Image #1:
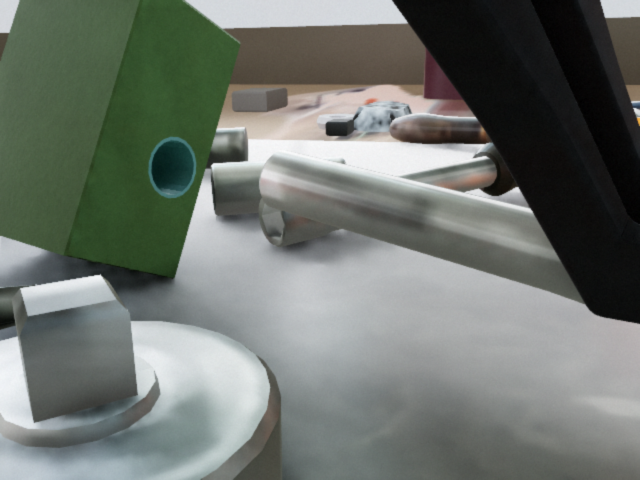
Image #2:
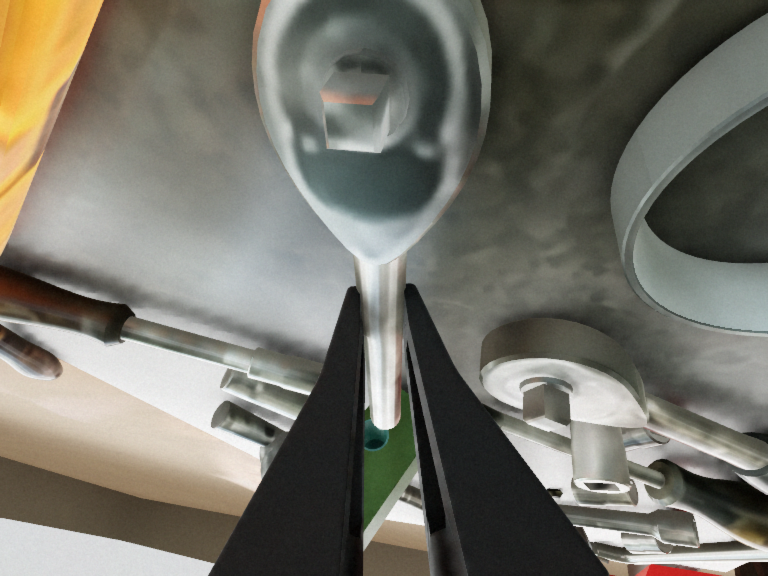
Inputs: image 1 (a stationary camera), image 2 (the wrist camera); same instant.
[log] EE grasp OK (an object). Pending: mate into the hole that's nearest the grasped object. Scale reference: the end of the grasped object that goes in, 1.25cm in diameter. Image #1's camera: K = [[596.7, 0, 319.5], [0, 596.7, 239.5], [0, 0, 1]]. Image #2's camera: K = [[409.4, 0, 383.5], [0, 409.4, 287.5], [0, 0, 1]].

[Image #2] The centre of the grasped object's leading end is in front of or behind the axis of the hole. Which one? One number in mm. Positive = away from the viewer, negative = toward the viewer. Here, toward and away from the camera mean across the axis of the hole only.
-5.2

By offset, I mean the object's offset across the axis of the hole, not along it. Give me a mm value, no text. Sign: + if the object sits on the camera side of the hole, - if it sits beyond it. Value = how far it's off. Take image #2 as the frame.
5.2

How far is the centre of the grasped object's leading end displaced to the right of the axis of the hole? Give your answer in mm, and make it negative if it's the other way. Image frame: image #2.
6.5

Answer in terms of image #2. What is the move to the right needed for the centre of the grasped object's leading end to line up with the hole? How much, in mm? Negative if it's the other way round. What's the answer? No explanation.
-6.5

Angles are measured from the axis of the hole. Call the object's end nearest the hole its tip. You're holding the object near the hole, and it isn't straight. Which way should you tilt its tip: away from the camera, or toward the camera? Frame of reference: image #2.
away

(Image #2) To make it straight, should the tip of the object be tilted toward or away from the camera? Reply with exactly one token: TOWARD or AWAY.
AWAY

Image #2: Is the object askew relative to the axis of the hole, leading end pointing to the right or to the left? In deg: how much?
left, 1°

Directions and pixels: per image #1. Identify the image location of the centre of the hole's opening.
(173, 167)

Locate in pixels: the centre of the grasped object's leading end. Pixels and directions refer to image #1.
(273, 177)

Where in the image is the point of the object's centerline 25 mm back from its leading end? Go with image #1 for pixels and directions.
(374, 204)

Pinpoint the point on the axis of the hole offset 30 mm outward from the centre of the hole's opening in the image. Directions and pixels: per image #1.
(258, 180)

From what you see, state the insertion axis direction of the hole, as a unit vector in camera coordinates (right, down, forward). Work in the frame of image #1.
[-0.81, -0.17, 0.56]

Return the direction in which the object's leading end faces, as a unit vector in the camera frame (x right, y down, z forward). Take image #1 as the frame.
[-0.82, -0.26, 0.51]

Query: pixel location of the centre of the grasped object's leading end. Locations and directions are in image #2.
(385, 416)

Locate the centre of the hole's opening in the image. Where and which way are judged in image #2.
(373, 434)

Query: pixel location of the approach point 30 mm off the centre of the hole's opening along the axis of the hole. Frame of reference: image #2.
(370, 414)

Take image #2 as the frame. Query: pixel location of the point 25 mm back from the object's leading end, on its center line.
(384, 387)

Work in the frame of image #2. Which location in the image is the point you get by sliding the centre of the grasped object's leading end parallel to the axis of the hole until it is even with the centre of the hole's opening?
(386, 443)

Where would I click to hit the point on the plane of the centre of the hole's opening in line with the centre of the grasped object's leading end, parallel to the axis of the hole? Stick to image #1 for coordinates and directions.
(148, 160)

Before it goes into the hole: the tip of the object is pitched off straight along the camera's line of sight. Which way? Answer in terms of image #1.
Toward the lens

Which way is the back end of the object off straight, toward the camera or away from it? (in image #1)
Away from the camera, by 3°.

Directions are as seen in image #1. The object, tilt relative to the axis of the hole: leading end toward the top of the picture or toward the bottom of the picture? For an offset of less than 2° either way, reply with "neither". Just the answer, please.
up
